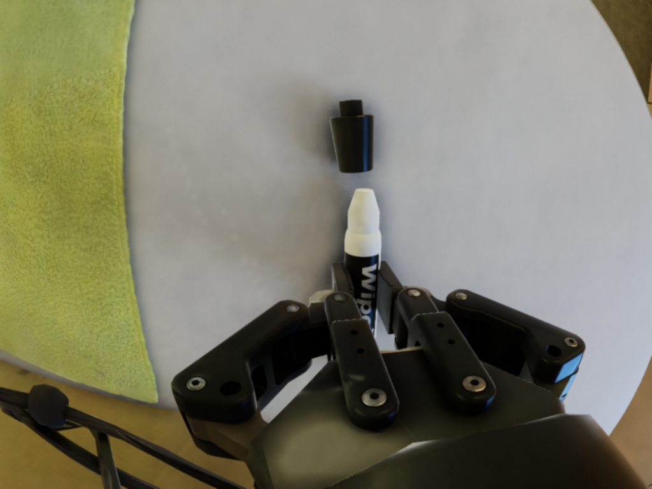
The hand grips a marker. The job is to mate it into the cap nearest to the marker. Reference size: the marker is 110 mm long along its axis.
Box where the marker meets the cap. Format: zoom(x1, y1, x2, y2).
zoom(280, 140, 440, 300)
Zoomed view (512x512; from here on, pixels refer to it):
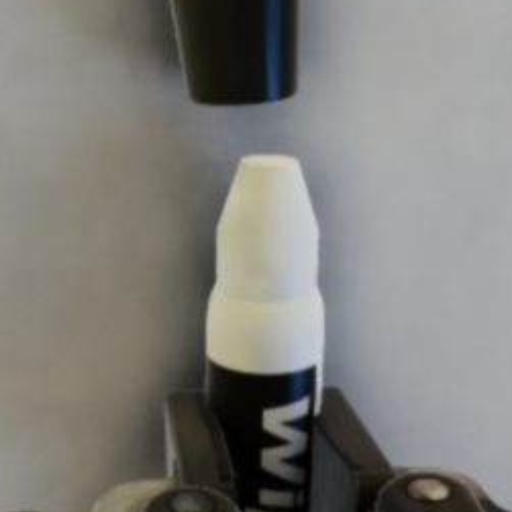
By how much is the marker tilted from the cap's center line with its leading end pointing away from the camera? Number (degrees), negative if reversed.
3
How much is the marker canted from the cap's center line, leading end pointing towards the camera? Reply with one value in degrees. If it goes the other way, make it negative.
-3
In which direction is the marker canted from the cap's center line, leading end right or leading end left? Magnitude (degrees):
right, 5°
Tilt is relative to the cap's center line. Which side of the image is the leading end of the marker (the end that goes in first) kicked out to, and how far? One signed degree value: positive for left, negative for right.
-5°
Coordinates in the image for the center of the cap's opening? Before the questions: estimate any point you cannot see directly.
[243, 92]
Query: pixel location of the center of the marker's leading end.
[269, 160]
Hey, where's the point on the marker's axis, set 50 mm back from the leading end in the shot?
[259, 479]
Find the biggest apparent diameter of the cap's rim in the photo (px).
107 px
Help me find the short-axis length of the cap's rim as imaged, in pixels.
19 px
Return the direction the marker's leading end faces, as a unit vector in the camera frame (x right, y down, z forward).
[-0.01, -0.93, -0.36]
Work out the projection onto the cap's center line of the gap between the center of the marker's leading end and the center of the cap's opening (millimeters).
9.8 mm
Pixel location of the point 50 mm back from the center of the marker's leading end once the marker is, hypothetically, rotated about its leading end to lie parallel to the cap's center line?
[285, 470]
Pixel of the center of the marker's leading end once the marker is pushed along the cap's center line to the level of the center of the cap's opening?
[265, 91]
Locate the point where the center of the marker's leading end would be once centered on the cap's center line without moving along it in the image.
[248, 161]
